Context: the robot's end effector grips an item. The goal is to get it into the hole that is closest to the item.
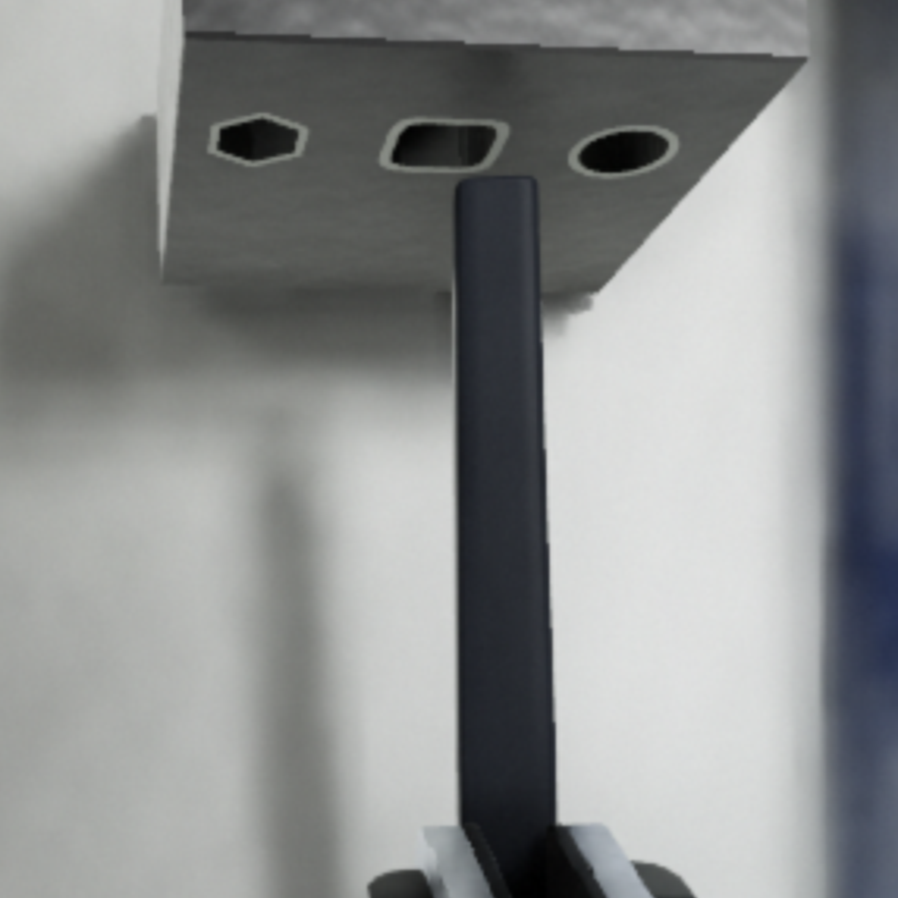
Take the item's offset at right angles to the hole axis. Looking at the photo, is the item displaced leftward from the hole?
No
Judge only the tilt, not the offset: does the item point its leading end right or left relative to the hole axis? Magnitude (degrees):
Right, 1 degree
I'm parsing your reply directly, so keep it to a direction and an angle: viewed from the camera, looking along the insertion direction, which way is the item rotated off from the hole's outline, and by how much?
counterclockwise 9°
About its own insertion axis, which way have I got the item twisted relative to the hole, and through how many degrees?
Counterclockwise, through 9 degrees.
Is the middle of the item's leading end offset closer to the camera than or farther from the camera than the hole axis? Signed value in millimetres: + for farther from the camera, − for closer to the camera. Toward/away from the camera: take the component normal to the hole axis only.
-4.1
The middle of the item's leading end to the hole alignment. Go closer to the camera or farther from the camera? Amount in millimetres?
Farther, 4.1 mm
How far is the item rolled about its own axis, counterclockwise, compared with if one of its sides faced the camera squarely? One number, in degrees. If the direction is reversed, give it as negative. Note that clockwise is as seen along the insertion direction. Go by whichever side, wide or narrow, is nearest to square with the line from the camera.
-7
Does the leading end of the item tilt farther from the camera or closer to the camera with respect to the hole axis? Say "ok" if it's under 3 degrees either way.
Closer
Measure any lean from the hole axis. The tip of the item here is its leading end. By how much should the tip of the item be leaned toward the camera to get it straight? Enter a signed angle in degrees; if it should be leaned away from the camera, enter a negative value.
-5°
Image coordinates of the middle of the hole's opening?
(443, 146)
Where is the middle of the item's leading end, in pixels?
(494, 187)
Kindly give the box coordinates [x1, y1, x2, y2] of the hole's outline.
[386, 122, 503, 169]
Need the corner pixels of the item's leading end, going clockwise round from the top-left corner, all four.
(455, 175), (540, 172), (530, 198), (449, 202)
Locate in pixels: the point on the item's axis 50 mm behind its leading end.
(503, 610)
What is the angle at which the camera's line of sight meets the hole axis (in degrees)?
64 degrees
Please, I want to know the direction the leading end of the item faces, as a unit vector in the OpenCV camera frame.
[-0.02, -1.00, -0.01]
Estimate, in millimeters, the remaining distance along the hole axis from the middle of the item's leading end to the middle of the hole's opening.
7.6 mm
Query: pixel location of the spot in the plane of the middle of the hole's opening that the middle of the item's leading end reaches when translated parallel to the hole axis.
(491, 125)
